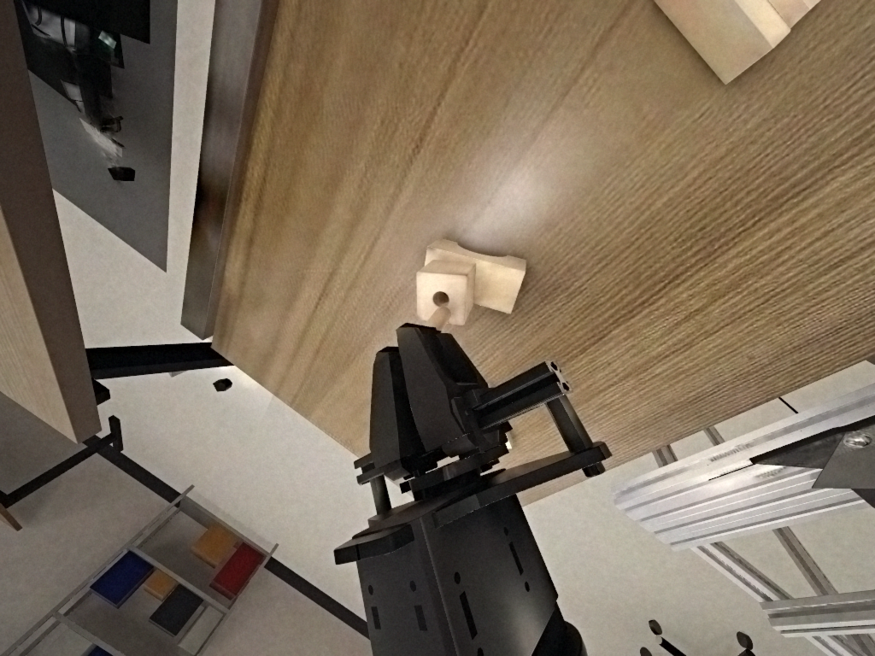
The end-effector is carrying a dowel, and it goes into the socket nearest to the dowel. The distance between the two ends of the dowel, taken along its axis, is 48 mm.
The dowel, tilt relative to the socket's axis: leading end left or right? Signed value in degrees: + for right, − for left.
0
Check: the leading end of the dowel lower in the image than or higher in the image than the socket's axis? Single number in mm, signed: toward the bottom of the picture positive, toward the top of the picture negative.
7.4
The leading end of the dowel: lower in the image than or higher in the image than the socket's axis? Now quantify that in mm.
7.4 mm lower
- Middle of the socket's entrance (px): (440, 299)
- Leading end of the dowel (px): (443, 313)
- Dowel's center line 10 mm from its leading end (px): (438, 320)
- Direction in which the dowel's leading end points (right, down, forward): [0.29, -0.43, 0.85]
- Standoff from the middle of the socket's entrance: 2.2 mm
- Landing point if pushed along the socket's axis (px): (444, 312)
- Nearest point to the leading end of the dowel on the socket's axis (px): (439, 301)
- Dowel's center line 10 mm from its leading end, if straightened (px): (438, 321)
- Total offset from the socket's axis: 7.7 mm
